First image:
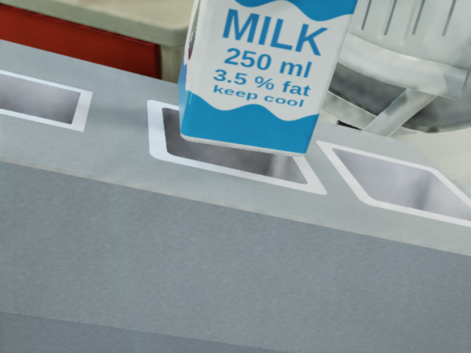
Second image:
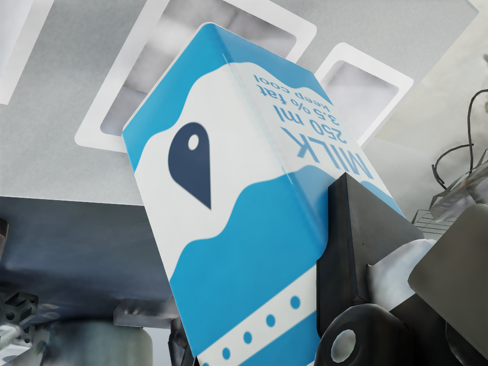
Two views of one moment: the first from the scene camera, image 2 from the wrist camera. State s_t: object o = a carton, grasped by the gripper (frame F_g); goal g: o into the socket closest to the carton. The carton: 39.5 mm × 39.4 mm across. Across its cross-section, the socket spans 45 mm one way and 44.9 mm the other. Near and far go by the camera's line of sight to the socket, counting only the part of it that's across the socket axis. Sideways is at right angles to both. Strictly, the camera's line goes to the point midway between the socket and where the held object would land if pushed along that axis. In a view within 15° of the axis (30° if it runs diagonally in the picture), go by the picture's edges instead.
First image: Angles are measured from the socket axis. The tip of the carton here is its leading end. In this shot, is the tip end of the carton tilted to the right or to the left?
It's tilted to the right.
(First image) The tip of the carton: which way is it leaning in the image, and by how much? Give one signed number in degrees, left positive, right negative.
-3°
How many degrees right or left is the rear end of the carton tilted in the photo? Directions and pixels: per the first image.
3° left.
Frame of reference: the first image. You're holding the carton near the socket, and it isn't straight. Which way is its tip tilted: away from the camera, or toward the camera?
away
